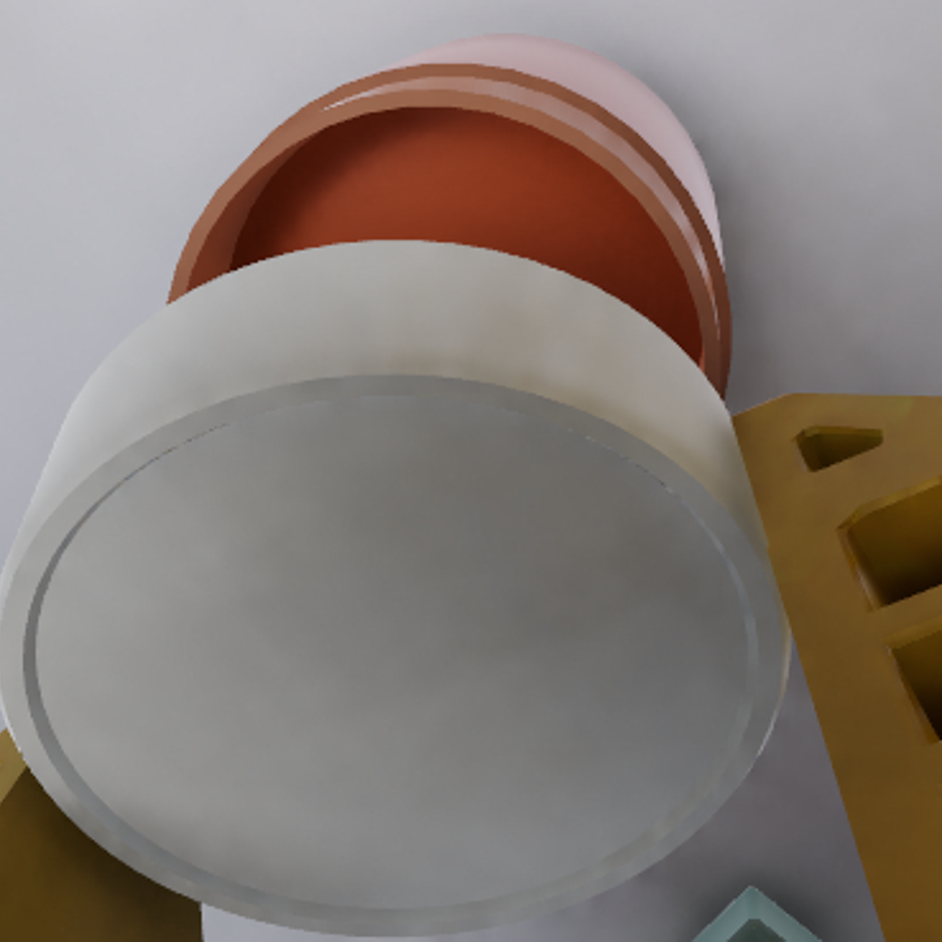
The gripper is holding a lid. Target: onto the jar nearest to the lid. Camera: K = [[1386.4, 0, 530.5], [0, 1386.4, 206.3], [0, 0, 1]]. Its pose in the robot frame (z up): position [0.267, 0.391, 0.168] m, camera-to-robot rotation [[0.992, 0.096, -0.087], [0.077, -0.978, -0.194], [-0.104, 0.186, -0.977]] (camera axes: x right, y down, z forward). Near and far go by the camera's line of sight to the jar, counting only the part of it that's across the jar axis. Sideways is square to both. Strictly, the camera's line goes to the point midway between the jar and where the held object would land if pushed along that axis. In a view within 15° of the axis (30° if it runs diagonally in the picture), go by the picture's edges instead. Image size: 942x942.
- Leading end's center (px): x=404, y=541
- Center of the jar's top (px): x=435, y=371
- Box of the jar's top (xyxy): [165, 91, 719, 632]
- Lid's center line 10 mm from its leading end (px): x=399, y=638
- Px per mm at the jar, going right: 11.7
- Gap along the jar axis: 13.2 mm
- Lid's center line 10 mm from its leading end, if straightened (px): x=377, y=601
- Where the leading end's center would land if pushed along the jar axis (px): x=433, y=477
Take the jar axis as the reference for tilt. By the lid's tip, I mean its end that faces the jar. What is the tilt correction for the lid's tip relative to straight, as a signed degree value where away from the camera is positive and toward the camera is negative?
+12°
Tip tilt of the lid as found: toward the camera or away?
As found, the tip is tilted 12° toward the camera.
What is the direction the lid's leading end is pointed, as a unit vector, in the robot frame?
[-0.17, 0.29, -0.94]
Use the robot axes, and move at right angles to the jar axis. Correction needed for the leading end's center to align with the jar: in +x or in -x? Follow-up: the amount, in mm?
0.5 mm -x
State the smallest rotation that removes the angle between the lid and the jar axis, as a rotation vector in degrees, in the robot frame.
[-17, -10, 0]
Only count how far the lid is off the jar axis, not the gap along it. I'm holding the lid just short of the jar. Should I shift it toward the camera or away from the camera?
I should shift it toward the camera.
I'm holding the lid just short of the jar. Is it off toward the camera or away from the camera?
It's off away from the camera.
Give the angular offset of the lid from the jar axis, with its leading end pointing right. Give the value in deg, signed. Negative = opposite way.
-15
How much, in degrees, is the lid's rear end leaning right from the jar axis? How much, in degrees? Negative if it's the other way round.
15
